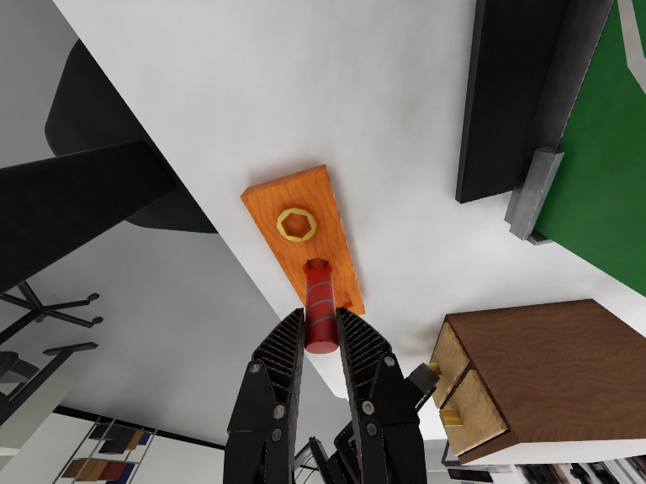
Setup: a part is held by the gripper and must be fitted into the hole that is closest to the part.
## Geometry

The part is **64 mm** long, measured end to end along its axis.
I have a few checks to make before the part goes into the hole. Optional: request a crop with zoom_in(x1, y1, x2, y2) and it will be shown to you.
zoom_in(240, 240, 390, 390)
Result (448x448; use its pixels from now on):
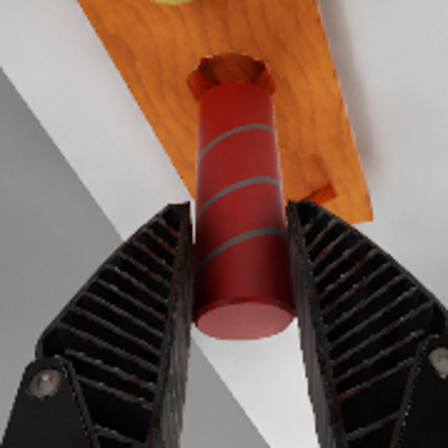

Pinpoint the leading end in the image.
(235, 104)

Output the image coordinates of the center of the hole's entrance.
(231, 85)

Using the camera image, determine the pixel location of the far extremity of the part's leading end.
(235, 128)

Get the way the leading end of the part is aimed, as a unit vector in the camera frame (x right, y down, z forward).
[-0.05, -0.65, 0.76]

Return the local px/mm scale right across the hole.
3.1

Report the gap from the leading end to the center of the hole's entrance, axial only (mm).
5.5 mm

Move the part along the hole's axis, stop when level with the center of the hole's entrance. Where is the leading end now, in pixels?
(236, 92)

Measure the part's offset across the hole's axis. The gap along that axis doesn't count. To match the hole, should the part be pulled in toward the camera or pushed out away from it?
Pulled in

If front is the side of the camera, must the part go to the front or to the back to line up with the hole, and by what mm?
To the front, 3.1 mm.

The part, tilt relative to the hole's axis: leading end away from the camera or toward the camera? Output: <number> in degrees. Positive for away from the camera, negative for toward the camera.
-4

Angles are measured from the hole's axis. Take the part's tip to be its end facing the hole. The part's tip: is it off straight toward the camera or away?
Toward, by 4°.

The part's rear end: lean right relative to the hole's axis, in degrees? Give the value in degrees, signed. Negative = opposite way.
3

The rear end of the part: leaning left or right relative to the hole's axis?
right
